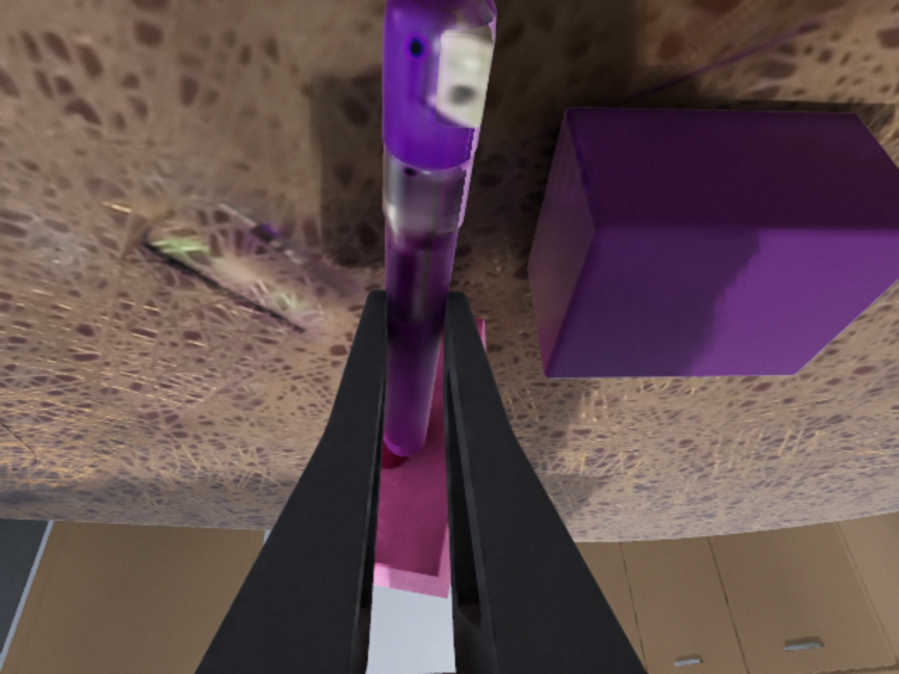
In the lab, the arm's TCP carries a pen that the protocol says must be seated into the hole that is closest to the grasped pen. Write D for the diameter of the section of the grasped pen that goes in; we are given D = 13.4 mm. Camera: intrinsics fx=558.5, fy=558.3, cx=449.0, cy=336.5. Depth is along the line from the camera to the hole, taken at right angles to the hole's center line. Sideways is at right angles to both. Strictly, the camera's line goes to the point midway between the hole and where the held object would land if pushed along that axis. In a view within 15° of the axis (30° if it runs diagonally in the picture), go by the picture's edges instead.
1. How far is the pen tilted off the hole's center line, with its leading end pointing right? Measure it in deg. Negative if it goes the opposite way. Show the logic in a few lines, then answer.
Leading end at (404, 440)
50 mm back along its center line: (411, 357)
If it were straight, that would be at (375, 356)
The difference has a component of 33.1 px right
At about 4.11 px/mm, that's 33.1 / 4.11 = 8.1 mm
Its back end leans asin(8.1 / 50) = 9° that way, so its leading end points left
Answer: -9
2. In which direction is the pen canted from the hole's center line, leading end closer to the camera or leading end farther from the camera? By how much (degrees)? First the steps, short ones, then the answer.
Leading end at (404, 440)
50 mm back along its center line: (411, 357)
If it were straight, that would be at (375, 356)
The difference has a component of 12.0 px closer to the camera
At about 3.4 px/mm, that's 12.0 / 3.4 = 3.5 mm
Its back end leans asin(3.5 / 50) = 4° that way, so its leading end points farther from the camera
Answer: 4° farther
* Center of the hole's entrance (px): (389, 447)
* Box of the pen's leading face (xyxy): [385, 423, 422, 457]
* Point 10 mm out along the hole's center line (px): (384, 433)
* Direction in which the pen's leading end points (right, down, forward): [-0.10, 0.56, 0.82]
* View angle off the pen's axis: 24°
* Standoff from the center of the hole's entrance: 2.2 mm
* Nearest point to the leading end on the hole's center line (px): (388, 444)
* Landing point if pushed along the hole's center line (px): (405, 443)
